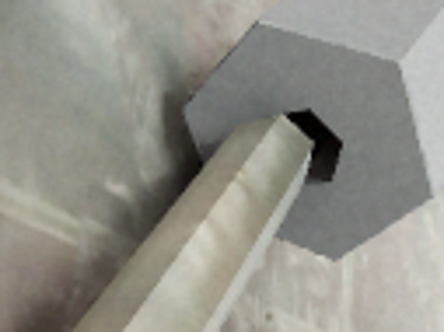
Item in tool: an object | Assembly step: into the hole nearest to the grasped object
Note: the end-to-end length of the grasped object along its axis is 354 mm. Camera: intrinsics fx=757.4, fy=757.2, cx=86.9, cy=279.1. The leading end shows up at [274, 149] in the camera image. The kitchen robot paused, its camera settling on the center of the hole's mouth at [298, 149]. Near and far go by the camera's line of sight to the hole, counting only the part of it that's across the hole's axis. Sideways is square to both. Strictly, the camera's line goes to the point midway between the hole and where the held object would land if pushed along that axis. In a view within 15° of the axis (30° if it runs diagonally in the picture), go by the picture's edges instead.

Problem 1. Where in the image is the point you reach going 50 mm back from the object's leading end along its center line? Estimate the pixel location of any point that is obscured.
[206, 250]

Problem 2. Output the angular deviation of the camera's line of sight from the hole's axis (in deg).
35.2°

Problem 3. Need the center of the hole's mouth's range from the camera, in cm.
20.2 cm

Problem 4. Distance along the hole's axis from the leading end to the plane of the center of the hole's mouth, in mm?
3.2 mm

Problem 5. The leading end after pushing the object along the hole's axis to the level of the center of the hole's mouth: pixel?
[279, 143]

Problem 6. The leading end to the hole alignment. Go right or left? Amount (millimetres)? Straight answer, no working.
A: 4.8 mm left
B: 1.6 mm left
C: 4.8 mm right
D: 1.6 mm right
C

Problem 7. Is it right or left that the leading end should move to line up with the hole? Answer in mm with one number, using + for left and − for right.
-4.8

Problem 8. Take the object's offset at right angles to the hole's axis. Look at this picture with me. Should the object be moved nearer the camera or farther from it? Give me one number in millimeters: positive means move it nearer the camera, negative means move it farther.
+2.4 mm

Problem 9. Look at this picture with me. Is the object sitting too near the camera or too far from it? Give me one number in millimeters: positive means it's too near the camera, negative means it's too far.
-2.4 mm

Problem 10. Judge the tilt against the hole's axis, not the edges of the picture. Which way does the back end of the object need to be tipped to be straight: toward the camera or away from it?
The back end needs to be tipped away from the camera.

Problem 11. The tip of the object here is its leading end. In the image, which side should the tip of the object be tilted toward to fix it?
Right

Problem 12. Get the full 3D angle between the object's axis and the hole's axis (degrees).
8.4°
